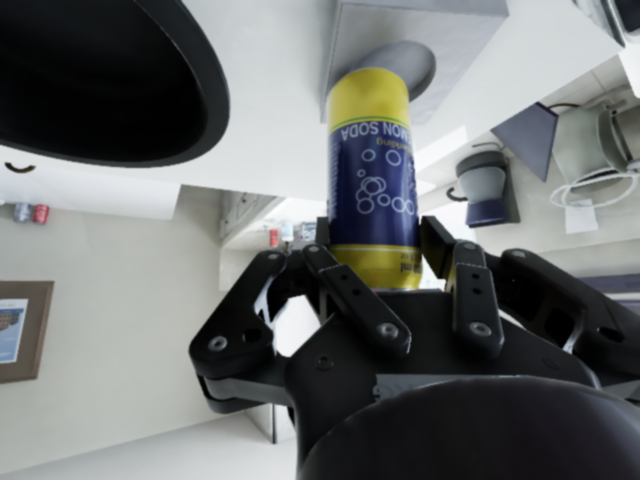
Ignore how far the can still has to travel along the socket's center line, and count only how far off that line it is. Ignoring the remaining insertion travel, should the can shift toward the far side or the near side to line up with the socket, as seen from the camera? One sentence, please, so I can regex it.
It should shift toward the near side.

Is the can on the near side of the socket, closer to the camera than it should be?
No

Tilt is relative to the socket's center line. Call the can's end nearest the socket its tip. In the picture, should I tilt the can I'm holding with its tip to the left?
Yes

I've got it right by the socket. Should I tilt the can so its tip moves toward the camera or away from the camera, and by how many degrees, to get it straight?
Tip toward the camera, 2°

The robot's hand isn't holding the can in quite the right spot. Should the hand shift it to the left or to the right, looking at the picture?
It should shift it to the right.

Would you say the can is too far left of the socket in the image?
Yes
